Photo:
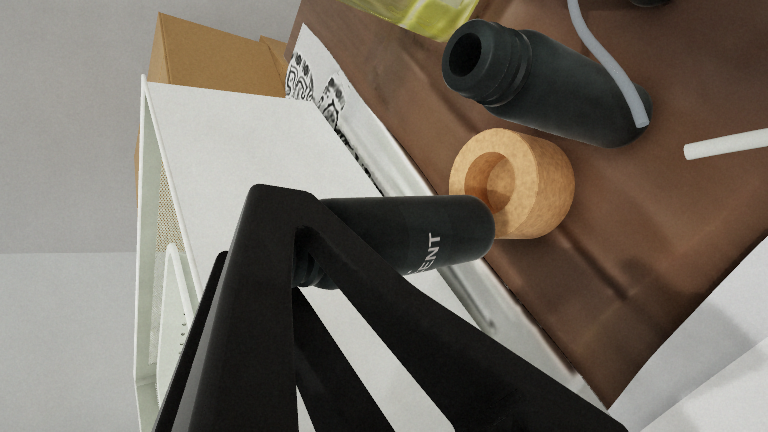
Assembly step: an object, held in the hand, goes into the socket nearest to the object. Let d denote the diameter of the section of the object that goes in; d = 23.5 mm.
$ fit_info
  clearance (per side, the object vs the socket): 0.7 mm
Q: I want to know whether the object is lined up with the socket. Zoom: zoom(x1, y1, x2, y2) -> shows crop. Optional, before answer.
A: zoom(310, 110, 610, 410)
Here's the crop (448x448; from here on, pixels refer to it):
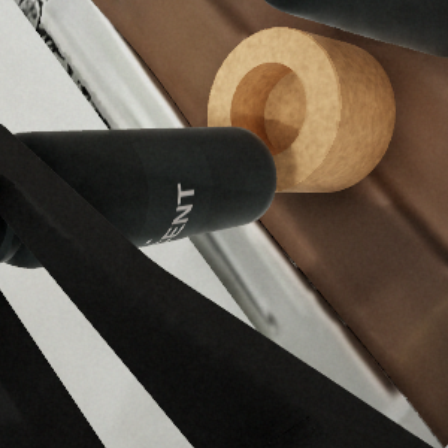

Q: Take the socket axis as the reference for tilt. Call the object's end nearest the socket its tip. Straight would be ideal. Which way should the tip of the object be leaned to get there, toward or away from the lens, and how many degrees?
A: Toward the lens, 6°

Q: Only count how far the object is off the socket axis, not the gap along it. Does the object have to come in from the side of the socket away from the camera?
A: No

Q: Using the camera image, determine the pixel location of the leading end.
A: (237, 175)

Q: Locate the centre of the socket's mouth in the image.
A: (266, 109)

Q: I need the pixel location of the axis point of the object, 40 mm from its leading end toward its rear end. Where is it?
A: (115, 189)

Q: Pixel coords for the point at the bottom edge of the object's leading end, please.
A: (235, 223)

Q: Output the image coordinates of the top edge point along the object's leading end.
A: (239, 126)

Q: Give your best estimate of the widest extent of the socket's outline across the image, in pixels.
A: 95 px

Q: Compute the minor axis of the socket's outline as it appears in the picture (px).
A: 75 px

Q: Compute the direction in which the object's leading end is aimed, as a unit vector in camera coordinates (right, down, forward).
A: [0.73, -0.05, 0.68]

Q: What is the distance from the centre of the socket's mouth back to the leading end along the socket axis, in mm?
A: 17.5 mm

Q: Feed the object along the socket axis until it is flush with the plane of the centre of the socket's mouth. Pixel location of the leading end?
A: (283, 177)
